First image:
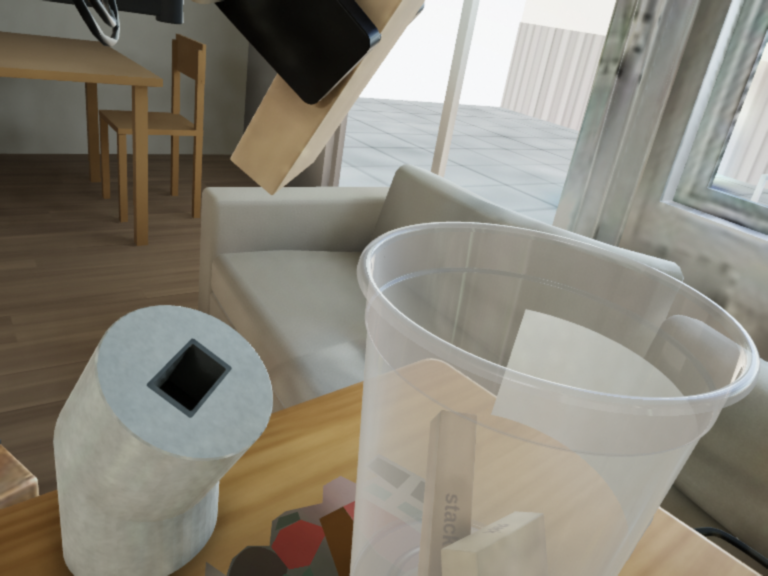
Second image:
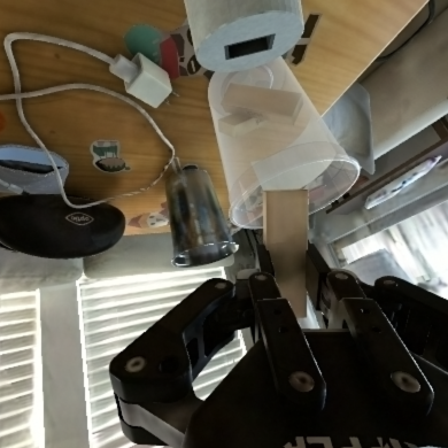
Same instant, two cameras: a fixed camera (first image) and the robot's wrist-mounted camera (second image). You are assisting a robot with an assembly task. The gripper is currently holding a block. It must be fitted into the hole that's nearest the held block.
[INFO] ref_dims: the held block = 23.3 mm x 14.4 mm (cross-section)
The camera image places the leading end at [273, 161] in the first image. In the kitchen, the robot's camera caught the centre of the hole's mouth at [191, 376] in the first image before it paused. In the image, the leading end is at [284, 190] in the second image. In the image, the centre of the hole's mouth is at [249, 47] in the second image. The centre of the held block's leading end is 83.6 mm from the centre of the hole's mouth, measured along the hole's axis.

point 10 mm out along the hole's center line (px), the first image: [203, 359]
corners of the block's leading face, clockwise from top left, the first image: [228, 159], [275, 128], [313, 162], [271, 197]
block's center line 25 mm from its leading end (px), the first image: [316, 93]
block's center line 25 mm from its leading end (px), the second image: [284, 233]
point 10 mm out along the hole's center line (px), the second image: [252, 65]
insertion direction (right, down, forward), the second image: [-0.20, -0.97, -0.15]
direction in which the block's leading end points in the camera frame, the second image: [-0.04, -0.98, -0.18]
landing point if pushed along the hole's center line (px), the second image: [256, 30]
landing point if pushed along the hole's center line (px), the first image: [157, 341]

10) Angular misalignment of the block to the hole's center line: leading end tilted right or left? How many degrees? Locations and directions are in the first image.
0°

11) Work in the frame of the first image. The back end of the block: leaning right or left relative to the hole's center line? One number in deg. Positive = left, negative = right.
0

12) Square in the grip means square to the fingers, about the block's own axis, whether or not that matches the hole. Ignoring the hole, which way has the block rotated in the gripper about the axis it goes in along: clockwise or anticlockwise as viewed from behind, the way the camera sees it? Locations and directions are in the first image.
clockwise

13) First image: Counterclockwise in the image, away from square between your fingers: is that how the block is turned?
No

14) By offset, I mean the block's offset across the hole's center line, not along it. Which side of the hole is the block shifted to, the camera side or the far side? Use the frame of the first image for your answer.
The far side, 5.4 mm.

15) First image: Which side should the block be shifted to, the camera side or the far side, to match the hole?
The camera side, 5.4 mm.

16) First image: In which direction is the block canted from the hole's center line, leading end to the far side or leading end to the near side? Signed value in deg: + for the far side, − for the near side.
10

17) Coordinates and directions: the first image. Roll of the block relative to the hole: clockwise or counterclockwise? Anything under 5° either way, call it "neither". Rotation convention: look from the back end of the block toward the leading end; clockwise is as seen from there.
neither

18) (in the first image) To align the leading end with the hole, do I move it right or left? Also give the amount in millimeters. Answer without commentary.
16.0 mm right

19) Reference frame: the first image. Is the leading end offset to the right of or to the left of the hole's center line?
left

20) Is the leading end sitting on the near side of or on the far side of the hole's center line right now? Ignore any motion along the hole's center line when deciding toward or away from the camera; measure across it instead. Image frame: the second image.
near side

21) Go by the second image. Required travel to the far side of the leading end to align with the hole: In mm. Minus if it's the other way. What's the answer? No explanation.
15.9
